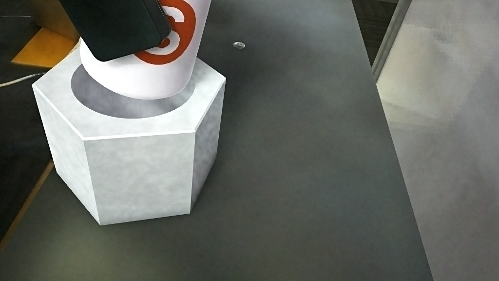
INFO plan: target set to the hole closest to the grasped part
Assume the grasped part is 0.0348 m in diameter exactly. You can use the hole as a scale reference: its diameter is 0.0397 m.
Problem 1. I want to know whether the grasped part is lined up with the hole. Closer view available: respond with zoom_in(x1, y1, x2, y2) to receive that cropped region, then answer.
zoom_in(10, 0, 230, 220)
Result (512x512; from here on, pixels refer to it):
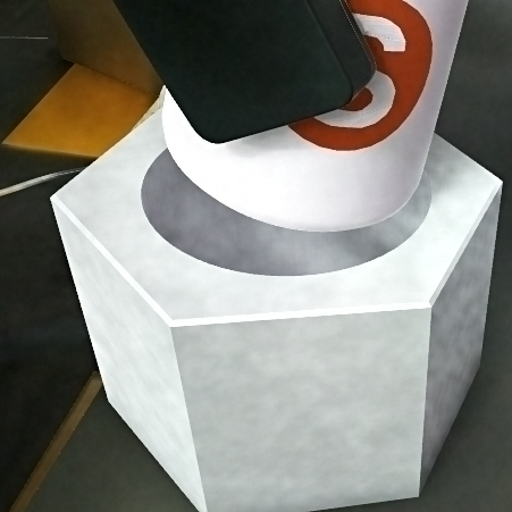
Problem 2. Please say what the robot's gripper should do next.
Tilt the grasped part's tail end 13° left and 4° to the far side, pivoting on its bottom. Then push it straight in.
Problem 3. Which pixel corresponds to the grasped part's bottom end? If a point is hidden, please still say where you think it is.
[294, 157]
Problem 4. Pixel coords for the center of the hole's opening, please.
[291, 185]
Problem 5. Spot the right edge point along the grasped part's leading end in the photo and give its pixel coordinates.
[409, 175]
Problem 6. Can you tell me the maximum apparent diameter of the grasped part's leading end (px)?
251 px
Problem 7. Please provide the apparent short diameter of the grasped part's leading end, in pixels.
144 px
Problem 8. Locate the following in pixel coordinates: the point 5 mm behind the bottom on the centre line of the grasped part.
[301, 128]
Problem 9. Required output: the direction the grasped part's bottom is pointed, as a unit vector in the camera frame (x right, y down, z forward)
[-0.37, 0.66, 0.65]
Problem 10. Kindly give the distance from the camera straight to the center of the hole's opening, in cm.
13.7 cm
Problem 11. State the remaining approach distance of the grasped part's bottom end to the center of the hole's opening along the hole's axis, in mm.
4 mm
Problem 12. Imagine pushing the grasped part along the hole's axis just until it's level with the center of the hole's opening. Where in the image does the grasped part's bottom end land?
[296, 183]
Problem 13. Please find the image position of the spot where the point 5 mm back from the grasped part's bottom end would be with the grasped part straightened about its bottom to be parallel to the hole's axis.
[292, 126]
